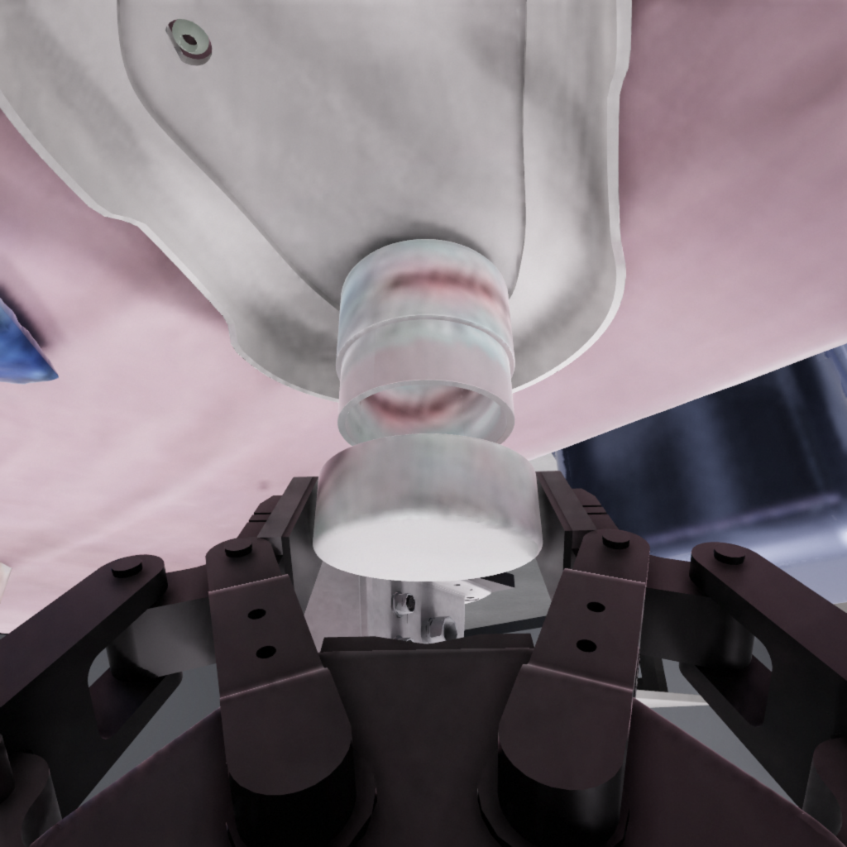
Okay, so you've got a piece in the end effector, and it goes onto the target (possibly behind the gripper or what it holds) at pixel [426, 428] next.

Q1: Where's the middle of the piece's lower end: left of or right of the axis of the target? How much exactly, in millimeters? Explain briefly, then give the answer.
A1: Leading end at (427,482), target at (426,428)
Gap along the axis ≈ 12.0 mm
Pushed straight on, it lands at (426,441)
Its miss has a component of 0.3 px right
Scale that way ≈ 3.8 px/mm
Offset = 0.3 / 3.8 = 0.1 mm
Answer: 0.1 mm right

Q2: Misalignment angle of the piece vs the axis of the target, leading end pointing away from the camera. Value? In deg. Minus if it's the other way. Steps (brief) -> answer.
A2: If it were straight, the piece would be seen about 67° from end-on
It's seen about 67° from end-on
Its back end leans 67 - 67 = 0°
Answer: 0

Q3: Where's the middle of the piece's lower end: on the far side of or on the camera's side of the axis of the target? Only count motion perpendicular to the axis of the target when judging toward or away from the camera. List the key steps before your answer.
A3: Leading end at (427,482), target at (426,428)
Gap along the axis ≈ 12.0 mm
Pushed straight on, it lands at (426,441)
Its miss has a component of 12.8 px away from the camera
Scale that way ≈ 1.74 px/mm
Offset = 12.8 / 1.74 = 7.4 mm
Answer: Far side

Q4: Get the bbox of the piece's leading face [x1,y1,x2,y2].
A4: [318, 433, 535, 518]

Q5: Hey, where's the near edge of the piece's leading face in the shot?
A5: (426,432)

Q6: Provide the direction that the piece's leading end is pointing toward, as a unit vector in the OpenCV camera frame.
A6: [0.00, -0.88, 0.48]

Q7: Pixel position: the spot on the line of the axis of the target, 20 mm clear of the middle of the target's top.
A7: (427,501)

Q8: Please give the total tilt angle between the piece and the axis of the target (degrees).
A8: 1
